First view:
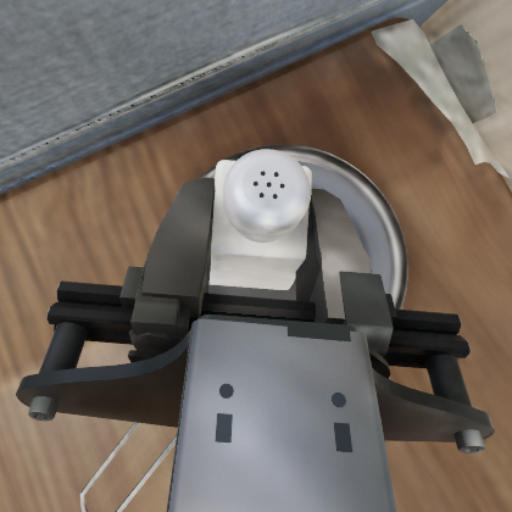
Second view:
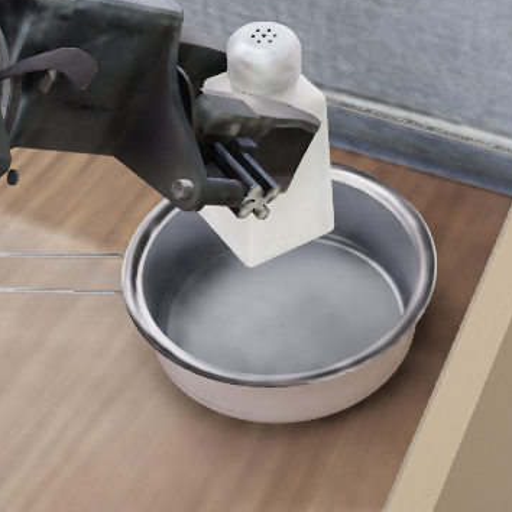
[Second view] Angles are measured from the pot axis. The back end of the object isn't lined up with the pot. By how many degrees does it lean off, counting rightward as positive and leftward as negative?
+4.0°
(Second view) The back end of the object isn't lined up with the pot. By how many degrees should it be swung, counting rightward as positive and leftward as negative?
-4.0°
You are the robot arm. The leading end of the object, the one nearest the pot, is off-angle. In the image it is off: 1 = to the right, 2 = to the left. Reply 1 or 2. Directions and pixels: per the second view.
2
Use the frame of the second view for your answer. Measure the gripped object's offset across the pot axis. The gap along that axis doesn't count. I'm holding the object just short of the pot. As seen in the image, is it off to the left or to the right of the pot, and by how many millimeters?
To the left, 3.2 mm
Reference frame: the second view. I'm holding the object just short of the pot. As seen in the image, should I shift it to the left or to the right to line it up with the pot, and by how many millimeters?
To the right, 3.2 mm
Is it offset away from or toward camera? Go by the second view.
Away
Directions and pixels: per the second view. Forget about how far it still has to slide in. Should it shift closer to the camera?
Yes
